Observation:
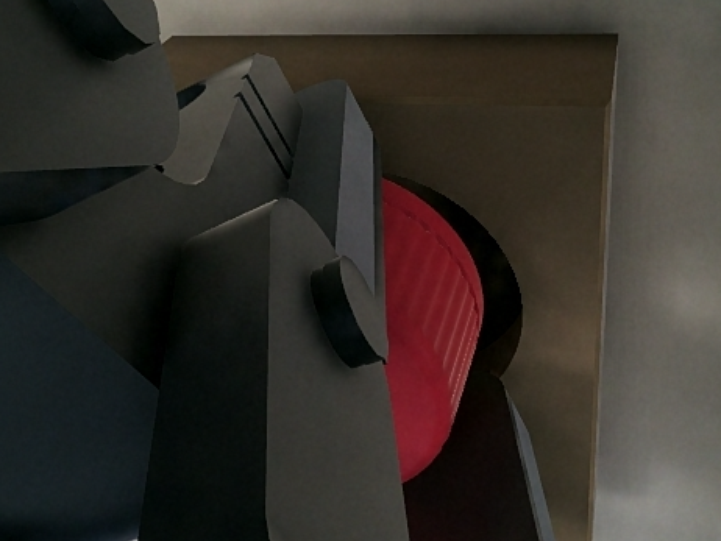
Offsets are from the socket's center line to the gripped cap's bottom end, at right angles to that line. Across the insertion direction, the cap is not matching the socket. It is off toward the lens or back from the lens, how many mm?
Toward the lens, 3.8 mm.

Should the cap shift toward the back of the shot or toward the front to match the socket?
Toward the back

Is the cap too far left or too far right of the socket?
left

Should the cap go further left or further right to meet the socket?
right

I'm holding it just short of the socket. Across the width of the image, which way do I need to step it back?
To the right.

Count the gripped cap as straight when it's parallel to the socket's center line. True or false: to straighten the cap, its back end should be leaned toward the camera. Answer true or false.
true

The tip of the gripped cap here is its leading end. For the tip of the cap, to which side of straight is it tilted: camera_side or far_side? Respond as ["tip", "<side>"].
["tip", "camera_side"]

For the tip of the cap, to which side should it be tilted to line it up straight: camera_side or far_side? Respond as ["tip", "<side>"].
["tip", "far_side"]
